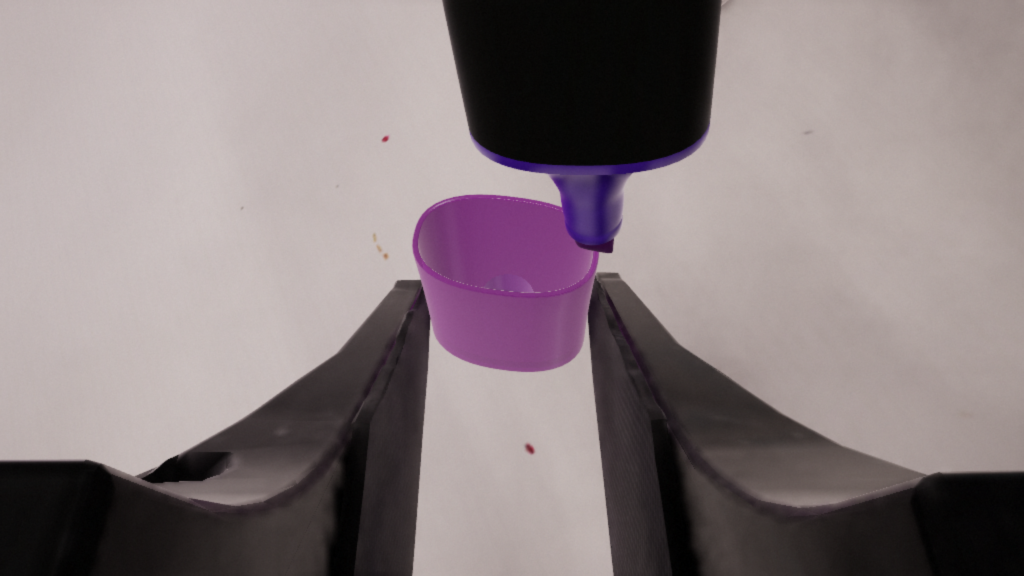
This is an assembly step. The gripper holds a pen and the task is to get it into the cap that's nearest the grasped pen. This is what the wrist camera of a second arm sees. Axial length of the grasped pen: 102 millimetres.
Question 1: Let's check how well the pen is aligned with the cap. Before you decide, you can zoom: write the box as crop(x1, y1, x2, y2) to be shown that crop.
crop(210, 0, 780, 570)
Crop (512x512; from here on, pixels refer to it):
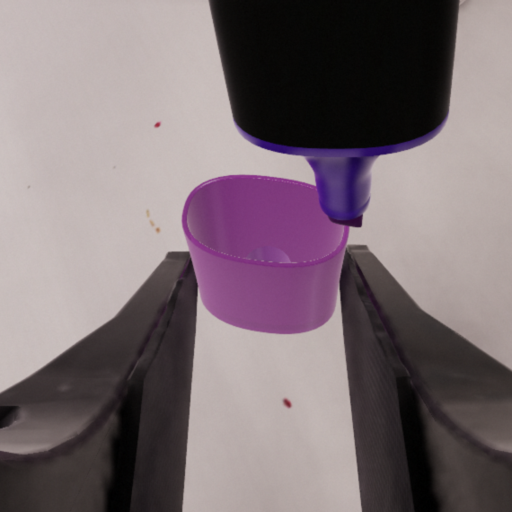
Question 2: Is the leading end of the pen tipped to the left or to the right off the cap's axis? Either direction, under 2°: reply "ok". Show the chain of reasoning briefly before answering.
Leading end at [347, 225]
30 mm back along its center line: [338, 84]
If it were straight, that would be at [364, 106]
The difference has a component of 26.4 px to the left
At about 8.15 px/mm, that's 26.4 / 8.15 = 3.2 mm
Its back end leans asin(3.2 / 30) = 6° that way, so its leading end points to the right
Final answer: Right
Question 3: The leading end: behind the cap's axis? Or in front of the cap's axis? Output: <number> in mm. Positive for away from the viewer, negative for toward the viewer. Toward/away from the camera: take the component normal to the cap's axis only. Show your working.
Leading end at [347, 225], cap at [265, 219]
Gap along the axis ≈ 2.5 mm
Pushed straight in, it lands at [345, 233]
Its miss has a component of 9.7 px toward the viewer
Scale that way ≈ 5.5 px/mm
Offset = 9.7 / 5.5 = 1.8 mm
Final answer: -1.8
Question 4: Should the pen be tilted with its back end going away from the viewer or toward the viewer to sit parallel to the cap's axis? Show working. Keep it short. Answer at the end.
Leading end at [347, 225]
30 mm back along its center line: [338, 84]
If it were straight, that would be at [364, 106]
The difference has a component of 22.3 px away from the viewer
At about 6.52 px/mm, that's 22.3 / 6.52 = 3.4 mm
Its back end leans asin(3.4 / 30) = 7° that way, so its leading end points toward the viewer
Final answer: Toward
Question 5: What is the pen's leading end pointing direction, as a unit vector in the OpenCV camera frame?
[0.11, 0.55, 0.83]
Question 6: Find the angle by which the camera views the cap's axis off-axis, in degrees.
29°
